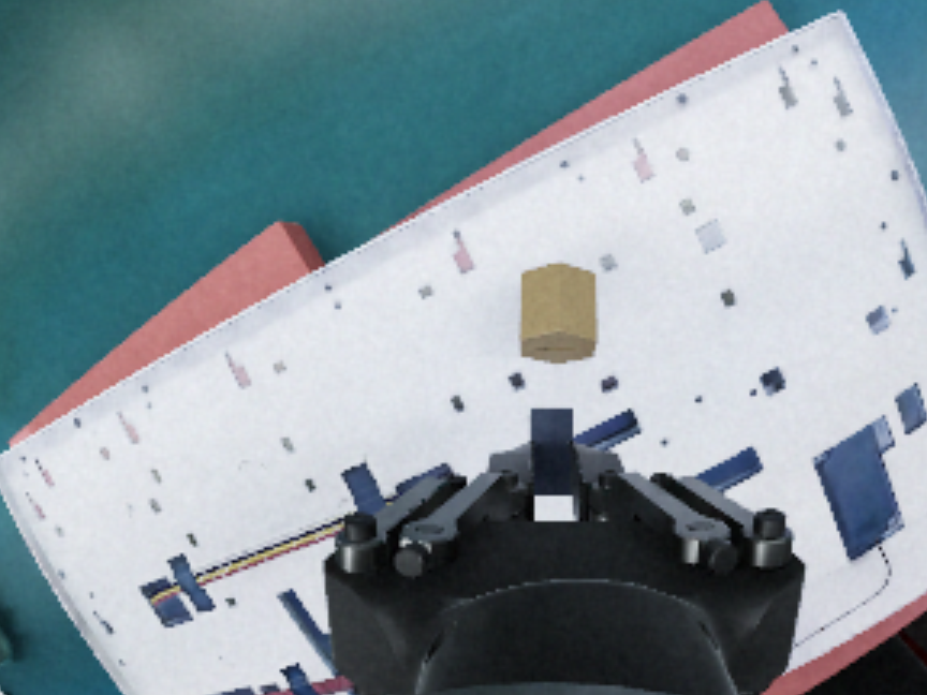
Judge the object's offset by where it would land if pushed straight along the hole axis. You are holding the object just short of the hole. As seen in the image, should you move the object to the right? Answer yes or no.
Yes

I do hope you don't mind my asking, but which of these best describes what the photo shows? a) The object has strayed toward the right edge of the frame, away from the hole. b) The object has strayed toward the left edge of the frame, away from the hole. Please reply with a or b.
b

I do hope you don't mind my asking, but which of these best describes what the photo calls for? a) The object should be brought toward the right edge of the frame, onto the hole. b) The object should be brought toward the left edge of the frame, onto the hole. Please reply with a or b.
a
